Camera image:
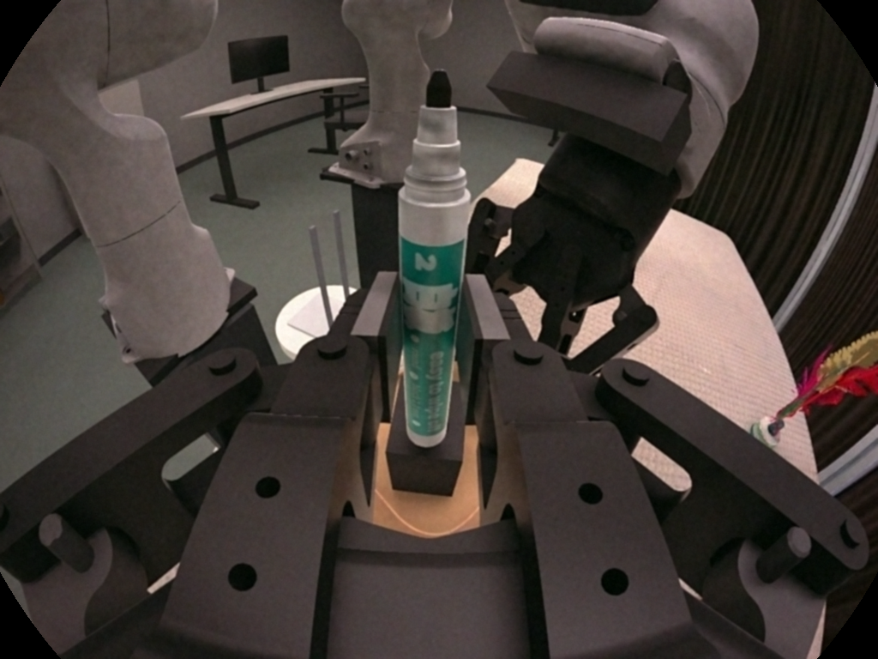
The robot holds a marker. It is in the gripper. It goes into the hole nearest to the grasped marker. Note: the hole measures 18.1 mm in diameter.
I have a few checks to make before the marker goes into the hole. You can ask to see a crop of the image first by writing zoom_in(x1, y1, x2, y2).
zoom_in(330, 310, 550, 530)
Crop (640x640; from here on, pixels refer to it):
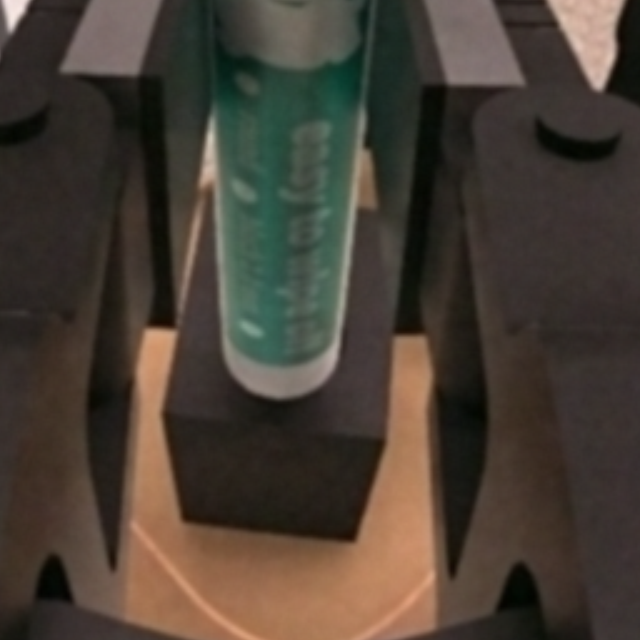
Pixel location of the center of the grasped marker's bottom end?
(281, 348)
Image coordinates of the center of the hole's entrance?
(290, 334)
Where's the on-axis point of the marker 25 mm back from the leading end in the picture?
(283, 253)
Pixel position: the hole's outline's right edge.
(346, 337)
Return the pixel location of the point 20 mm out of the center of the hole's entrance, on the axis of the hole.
(294, 268)
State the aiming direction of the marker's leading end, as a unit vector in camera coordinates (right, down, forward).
[-0.04, 0.71, 0.70]
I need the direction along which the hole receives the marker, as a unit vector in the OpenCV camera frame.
[-0.06, 0.70, 0.71]
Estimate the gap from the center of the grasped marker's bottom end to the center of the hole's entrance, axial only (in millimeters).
12.3 mm
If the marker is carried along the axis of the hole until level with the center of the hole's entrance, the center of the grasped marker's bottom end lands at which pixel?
(279, 385)
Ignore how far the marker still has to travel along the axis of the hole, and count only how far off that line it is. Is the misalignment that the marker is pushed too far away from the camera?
No
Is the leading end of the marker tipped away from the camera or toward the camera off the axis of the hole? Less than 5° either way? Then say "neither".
neither
